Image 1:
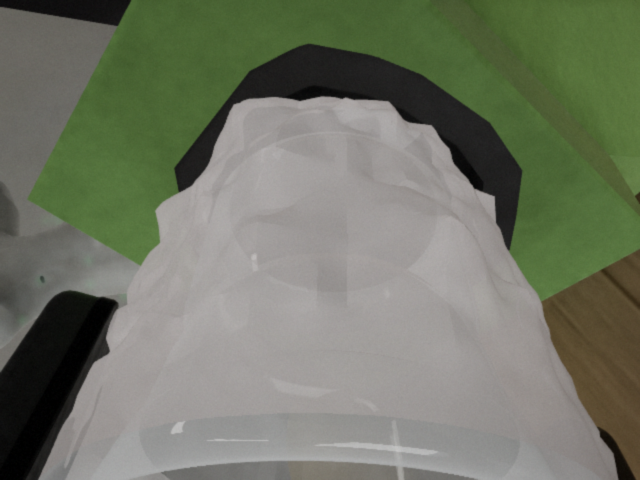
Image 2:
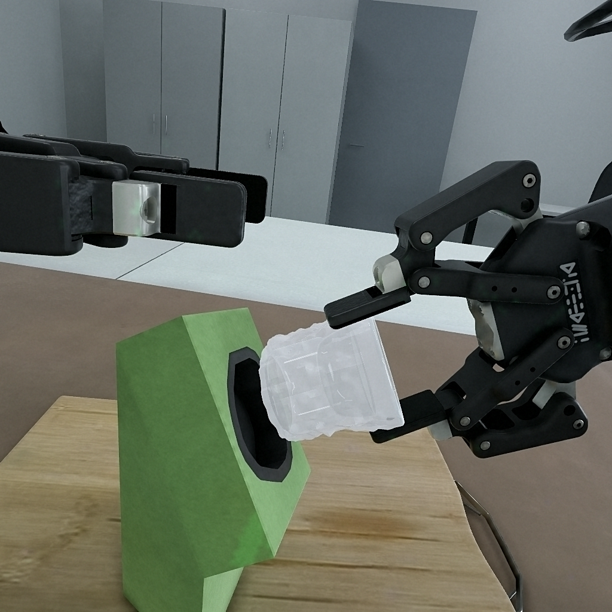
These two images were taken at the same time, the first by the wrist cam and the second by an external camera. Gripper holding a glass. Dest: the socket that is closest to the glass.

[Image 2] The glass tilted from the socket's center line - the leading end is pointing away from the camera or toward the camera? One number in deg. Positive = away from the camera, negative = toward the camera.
-2
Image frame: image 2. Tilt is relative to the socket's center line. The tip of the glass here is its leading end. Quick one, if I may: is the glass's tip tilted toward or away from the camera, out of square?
Toward
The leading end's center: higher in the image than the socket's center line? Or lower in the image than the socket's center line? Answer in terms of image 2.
higher
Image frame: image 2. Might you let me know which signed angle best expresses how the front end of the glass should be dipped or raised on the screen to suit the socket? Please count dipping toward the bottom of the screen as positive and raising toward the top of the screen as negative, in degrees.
+5°
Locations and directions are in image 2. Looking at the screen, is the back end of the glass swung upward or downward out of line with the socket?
downward
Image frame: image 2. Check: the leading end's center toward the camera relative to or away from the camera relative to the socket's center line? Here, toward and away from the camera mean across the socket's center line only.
away
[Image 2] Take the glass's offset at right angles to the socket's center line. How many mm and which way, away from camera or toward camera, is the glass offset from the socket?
4.5 mm away from the camera.
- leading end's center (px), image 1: x=318, y=222
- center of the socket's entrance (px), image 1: x=333, y=227
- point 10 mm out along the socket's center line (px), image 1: x=328, y=259
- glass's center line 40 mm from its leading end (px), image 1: x=307, y=427
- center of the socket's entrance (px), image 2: x=260, y=412
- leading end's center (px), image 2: x=276, y=390
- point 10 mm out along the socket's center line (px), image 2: x=279, y=406
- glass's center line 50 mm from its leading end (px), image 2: x=373, y=363
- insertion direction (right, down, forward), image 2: [-0.91, 0.36, 0.18]
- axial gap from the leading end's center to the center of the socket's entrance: 9.6 mm
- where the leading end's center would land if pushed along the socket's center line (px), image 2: x=258, y=396
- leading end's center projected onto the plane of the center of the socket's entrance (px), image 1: x=324, y=193
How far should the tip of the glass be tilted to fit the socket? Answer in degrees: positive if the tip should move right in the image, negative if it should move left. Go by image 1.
+5°
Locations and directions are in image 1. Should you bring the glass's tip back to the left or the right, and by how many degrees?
The right, 5°
